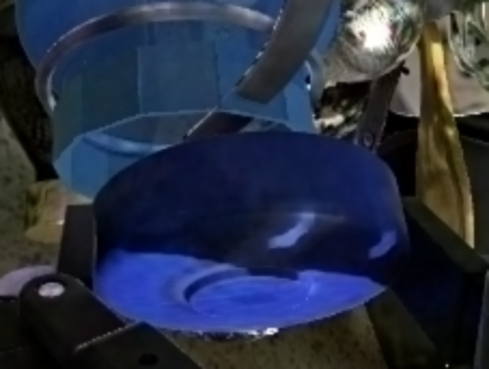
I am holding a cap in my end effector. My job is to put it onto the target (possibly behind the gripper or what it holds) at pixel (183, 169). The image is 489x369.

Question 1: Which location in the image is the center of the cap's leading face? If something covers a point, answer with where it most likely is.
(240, 207)
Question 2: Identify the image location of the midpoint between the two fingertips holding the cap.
(234, 221)
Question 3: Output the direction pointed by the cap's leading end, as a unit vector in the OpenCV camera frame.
[-0.03, -0.82, 0.57]
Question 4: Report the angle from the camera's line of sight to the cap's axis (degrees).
63 degrees
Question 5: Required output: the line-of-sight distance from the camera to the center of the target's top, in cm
16.9 cm
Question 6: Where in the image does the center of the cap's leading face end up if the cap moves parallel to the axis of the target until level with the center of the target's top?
(236, 164)
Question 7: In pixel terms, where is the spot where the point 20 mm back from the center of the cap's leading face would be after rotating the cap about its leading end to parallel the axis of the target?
(250, 290)
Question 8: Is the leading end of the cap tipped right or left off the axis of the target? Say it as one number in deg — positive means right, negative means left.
-1
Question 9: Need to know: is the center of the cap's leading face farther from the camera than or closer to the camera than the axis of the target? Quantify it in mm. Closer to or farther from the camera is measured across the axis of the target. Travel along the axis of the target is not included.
closer, 0.3 mm
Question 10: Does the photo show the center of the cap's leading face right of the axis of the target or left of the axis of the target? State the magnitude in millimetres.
right, 13.4 mm
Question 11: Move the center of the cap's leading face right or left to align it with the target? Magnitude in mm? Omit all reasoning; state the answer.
left, 13.4 mm
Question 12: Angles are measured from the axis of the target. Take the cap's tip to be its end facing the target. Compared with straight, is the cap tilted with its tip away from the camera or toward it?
It's tilted with its tip away from the camera.
